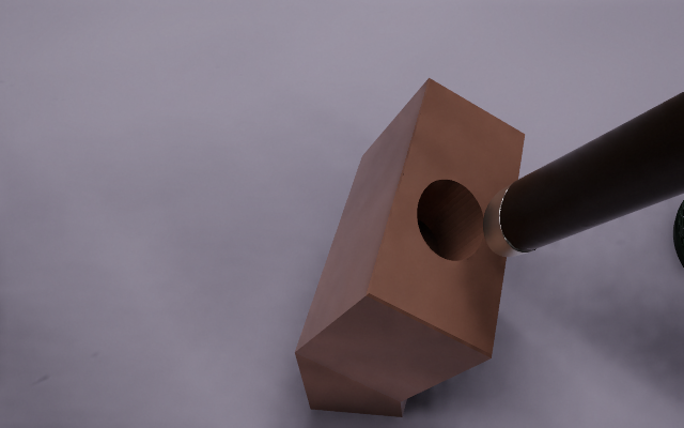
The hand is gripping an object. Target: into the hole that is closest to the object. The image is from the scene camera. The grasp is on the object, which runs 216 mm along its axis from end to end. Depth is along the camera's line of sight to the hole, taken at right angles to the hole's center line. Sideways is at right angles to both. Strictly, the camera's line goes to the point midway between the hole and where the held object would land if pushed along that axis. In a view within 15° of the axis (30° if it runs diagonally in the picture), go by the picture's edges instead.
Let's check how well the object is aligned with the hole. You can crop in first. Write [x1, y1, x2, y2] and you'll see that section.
[284, 0, 684, 400]
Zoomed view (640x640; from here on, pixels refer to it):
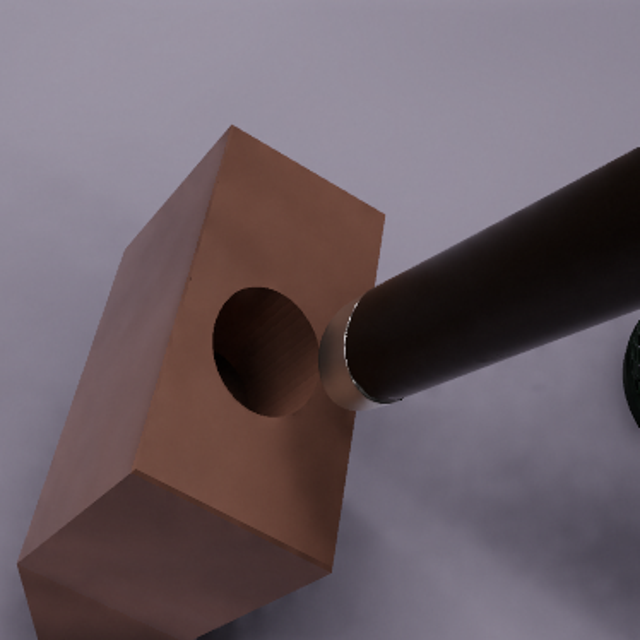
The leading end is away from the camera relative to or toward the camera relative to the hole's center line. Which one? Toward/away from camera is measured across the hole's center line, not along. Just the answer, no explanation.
Away
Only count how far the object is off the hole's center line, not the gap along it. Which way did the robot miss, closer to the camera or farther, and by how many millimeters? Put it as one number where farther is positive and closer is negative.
+1 mm
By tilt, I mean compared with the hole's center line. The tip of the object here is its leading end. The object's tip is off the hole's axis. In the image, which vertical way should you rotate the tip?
Down
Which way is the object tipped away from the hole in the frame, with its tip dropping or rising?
rising
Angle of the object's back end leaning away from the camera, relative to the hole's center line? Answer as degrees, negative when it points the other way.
-10.7
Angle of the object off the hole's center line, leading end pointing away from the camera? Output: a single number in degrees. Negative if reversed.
10.7
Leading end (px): [352, 359]
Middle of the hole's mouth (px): [267, 349]
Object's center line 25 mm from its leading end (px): [459, 310]
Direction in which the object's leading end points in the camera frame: [-0.36, 0.28, 0.89]
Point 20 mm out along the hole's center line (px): [341, 289]
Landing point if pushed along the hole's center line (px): [308, 391]
